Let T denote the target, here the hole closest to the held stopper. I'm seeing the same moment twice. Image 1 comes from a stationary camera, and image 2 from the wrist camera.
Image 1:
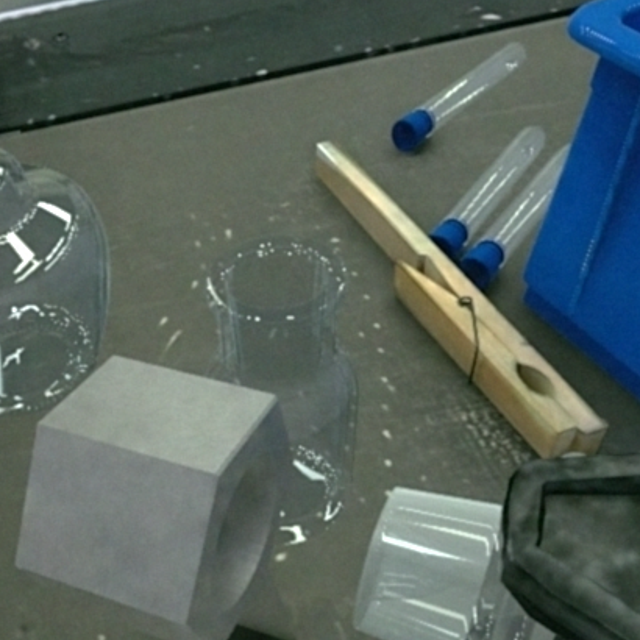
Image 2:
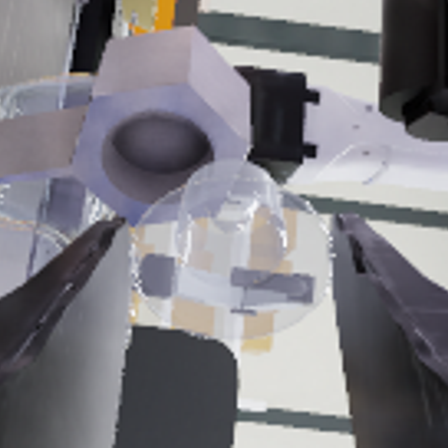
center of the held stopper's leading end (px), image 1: [376, 558]
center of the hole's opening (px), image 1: [246, 533]
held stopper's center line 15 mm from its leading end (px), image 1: [488, 590]
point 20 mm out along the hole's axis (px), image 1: [361, 568]
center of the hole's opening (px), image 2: [157, 159]
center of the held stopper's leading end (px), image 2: [230, 198]
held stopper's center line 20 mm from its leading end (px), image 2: [231, 262]
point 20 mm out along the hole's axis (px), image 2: [150, 210]
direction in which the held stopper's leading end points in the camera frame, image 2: [0.04, -0.55, 0.83]
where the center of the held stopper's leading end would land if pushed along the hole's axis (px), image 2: [230, 136]
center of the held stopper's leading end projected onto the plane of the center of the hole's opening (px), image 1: [215, 509]
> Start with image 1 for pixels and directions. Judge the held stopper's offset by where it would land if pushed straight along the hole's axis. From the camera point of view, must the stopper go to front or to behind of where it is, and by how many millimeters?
To behind, 18.7 mm
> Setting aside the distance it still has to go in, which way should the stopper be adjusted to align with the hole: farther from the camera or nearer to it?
Farther
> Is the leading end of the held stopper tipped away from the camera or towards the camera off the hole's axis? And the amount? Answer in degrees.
0°
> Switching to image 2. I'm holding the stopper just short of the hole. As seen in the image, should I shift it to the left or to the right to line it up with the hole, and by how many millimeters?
To the left, 17.0 mm
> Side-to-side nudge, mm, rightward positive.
-17.0 mm
